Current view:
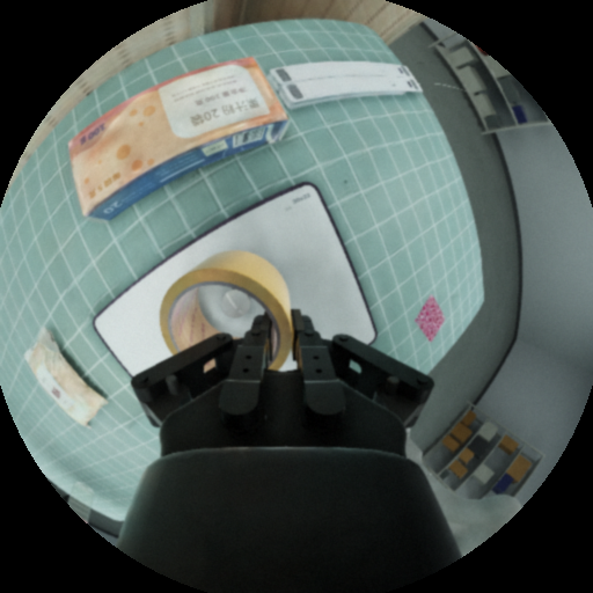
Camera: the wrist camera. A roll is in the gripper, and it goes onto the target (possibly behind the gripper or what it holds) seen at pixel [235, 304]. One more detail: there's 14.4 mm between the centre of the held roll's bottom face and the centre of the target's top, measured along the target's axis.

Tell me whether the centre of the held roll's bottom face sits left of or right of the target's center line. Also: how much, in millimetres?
1.6 mm right
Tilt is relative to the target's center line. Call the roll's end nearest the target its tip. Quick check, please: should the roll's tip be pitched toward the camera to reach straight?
No
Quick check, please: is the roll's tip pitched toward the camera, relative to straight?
Yes
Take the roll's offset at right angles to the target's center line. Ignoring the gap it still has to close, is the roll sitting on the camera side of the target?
Yes
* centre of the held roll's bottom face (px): (236, 302)
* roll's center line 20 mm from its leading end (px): (232, 313)
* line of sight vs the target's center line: 16.1 degrees
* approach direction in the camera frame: [-0.30, -0.24, 0.92]
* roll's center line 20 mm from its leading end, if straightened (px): (237, 309)
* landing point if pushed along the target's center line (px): (236, 298)
